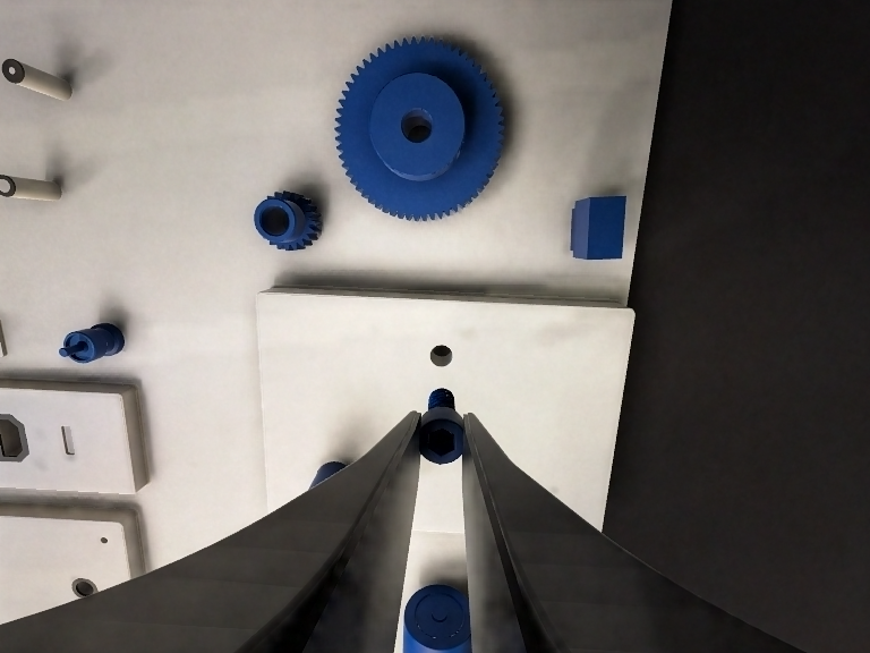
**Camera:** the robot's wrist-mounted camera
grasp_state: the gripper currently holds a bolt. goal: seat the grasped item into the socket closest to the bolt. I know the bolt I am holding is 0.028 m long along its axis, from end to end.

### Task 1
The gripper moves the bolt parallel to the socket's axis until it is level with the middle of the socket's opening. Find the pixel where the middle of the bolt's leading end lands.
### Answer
(442, 366)

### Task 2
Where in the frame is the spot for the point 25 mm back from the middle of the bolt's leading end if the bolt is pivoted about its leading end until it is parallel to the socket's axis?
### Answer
(440, 437)

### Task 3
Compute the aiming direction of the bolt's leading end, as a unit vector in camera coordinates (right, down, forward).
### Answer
[0.02, -0.21, 0.98]

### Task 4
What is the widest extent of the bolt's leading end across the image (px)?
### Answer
26 px

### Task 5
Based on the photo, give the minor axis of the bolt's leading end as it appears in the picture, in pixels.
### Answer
24 px

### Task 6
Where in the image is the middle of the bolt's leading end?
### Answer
(441, 399)

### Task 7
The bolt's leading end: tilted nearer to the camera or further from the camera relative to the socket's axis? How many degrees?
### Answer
further, 0.6°

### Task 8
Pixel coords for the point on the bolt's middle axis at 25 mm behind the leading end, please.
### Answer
(441, 436)

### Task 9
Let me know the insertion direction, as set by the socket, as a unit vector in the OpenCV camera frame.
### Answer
[0.03, -0.22, 0.98]

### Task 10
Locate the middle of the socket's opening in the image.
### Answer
(441, 355)

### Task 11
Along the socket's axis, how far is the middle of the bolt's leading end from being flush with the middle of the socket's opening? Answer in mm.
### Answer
33.9 mm

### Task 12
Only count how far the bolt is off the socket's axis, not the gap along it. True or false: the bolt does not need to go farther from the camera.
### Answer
True
